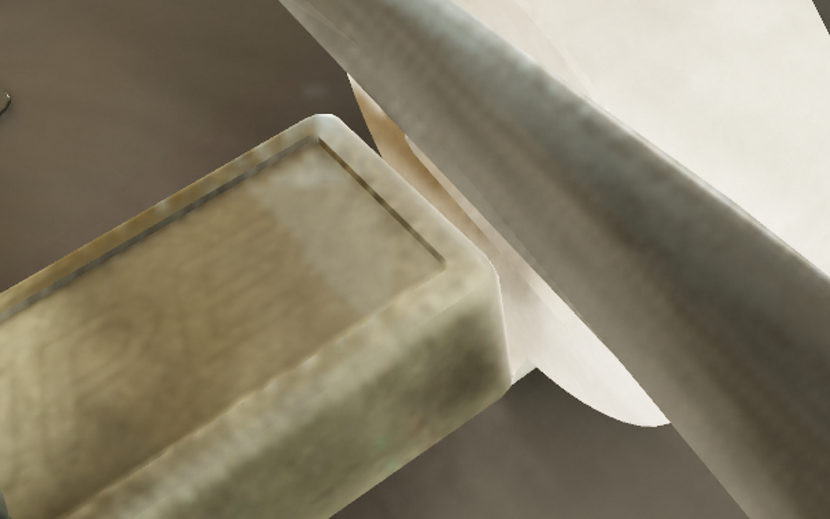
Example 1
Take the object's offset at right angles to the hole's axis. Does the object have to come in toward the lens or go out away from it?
in

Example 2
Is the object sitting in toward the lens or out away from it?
out

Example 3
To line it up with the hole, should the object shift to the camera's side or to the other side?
the camera's side

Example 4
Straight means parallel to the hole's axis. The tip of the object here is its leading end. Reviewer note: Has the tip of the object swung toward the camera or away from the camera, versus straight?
The tip has swung 2° away from the camera.

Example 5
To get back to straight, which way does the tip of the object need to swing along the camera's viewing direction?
Toward the camera

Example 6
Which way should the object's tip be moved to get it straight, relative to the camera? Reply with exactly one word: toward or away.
toward

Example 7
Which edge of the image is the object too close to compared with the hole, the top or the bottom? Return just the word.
bottom
